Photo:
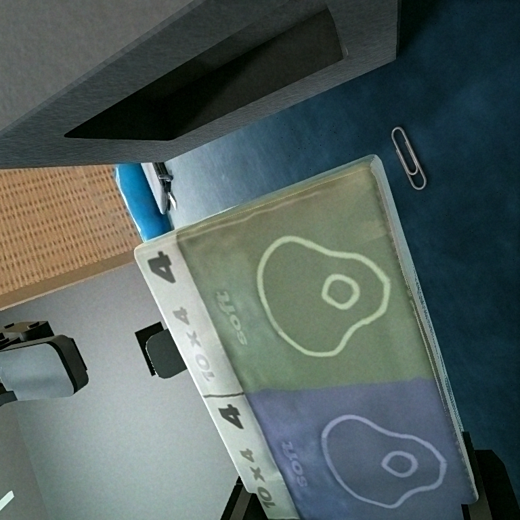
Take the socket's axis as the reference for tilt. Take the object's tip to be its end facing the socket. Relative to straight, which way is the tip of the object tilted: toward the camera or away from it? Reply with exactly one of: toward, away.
toward
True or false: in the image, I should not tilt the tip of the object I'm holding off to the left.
True
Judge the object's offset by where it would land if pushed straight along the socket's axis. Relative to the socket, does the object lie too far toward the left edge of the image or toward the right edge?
It lies too far toward the right edge.
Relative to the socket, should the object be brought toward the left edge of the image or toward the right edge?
It should be brought toward the left edge.
